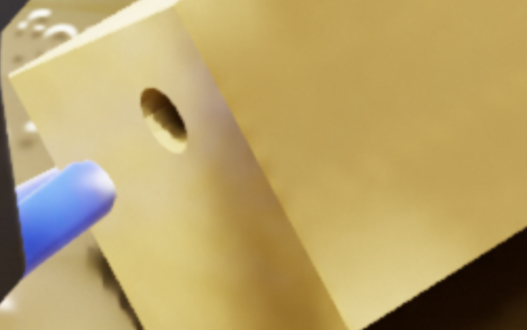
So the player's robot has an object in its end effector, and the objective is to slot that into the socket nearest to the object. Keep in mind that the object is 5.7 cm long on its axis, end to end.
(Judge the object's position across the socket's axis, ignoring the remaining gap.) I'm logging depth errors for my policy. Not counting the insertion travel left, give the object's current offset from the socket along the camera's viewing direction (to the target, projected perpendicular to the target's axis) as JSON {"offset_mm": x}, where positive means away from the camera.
{"offset_mm": 2}
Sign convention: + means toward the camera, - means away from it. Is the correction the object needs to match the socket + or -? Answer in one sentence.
The correction is +.
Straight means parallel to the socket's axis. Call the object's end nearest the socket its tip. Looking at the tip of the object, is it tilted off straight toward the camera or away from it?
Toward
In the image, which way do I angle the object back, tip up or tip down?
Tip down
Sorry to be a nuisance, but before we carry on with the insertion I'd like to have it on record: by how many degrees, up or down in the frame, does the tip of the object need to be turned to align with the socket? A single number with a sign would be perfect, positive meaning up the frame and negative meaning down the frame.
-6.4°
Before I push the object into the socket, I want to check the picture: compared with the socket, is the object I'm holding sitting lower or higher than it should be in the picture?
lower
